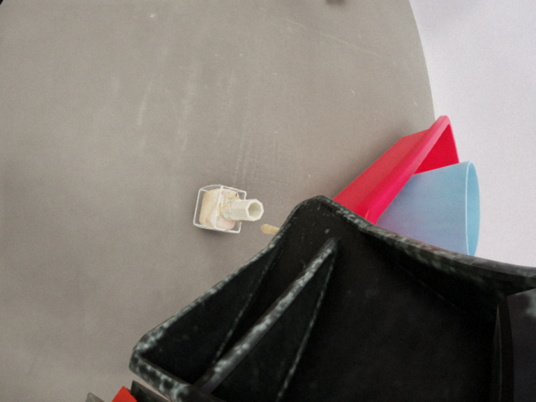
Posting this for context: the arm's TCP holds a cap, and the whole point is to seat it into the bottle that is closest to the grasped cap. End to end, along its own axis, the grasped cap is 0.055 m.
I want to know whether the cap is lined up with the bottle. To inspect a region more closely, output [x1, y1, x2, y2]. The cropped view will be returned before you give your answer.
[230, 160, 330, 260]
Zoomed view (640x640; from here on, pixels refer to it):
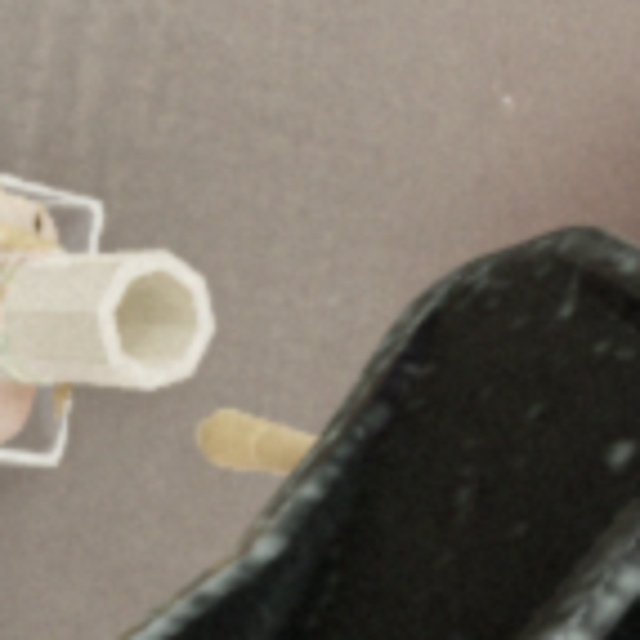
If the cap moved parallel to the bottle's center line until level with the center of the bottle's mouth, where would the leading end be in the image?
[181, 430]
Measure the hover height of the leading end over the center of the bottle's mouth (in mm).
3.5 mm
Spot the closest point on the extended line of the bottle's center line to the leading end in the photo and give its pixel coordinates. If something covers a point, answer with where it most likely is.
[181, 321]
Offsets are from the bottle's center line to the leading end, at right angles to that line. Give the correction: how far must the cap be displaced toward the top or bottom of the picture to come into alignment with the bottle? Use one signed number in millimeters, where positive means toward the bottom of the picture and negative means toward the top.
-8.8 mm
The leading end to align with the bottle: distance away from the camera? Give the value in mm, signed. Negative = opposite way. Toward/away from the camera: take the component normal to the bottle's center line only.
-3.1
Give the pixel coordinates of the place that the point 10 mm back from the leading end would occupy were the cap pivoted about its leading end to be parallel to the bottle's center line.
[281, 442]
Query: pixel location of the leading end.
[205, 433]
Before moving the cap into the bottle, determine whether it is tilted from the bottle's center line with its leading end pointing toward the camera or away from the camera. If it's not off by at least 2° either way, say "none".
Away
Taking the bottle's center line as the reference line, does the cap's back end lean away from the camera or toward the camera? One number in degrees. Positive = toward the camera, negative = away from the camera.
5
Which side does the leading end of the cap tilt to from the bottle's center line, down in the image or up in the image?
Up
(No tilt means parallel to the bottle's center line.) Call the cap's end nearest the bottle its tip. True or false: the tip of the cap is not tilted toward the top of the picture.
False
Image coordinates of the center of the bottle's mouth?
[156, 320]
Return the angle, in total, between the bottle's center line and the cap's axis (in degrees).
5°
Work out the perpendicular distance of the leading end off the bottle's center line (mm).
9.3 mm
